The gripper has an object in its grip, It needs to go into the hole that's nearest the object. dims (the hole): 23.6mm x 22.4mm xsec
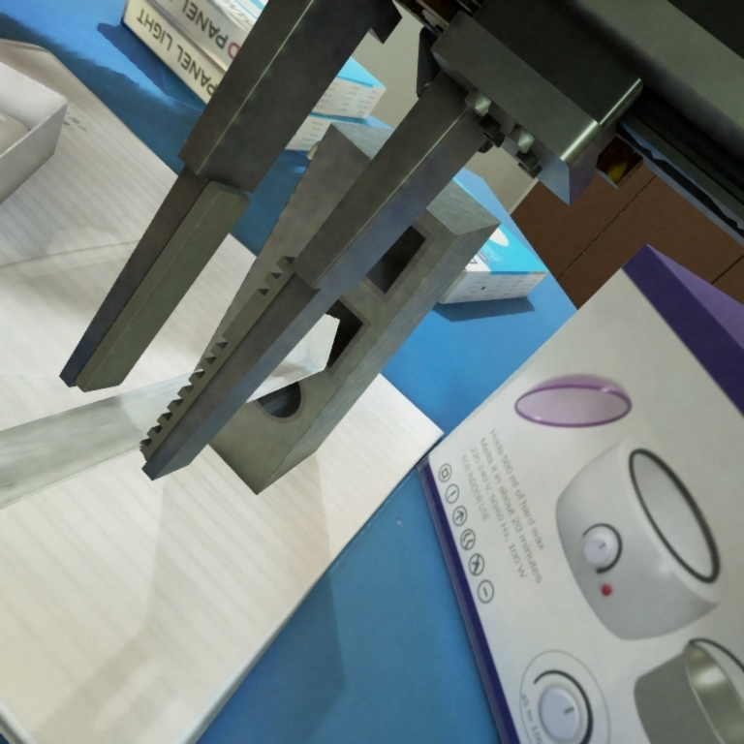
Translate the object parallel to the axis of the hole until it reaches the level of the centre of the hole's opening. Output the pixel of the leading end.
(319, 329)

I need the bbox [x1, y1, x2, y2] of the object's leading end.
[278, 299, 339, 369]

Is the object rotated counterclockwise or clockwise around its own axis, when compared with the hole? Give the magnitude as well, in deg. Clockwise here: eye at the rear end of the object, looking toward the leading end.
counterclockwise, 21 deg

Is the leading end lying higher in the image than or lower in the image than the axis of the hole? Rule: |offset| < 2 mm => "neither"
neither

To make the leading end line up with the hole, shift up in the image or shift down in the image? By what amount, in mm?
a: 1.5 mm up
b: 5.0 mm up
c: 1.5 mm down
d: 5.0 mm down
a

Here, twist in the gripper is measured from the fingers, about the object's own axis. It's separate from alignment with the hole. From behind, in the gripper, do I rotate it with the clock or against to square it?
with

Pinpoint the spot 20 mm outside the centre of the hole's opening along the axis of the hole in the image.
(287, 337)

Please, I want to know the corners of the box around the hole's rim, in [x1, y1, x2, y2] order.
[283, 275, 363, 368]

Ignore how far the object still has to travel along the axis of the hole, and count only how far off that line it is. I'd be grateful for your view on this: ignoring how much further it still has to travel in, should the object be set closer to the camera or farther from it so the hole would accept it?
closer

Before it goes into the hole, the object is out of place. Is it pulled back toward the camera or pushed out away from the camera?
Pushed out

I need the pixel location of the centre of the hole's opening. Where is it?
(322, 323)

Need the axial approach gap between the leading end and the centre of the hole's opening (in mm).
6.6 mm

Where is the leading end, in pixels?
(308, 334)

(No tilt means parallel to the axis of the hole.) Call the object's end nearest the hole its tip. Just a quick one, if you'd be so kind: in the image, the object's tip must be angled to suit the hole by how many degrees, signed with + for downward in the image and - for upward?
-3°

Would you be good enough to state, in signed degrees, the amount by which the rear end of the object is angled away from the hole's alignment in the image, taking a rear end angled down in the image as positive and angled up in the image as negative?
-3°

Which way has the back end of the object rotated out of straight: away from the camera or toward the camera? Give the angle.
Toward the camera, 7°

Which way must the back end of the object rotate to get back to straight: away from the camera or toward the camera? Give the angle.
Away from the camera, 7°

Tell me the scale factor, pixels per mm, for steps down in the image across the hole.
2.9

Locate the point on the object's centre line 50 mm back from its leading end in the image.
(212, 362)

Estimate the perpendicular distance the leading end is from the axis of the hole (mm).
2.7 mm
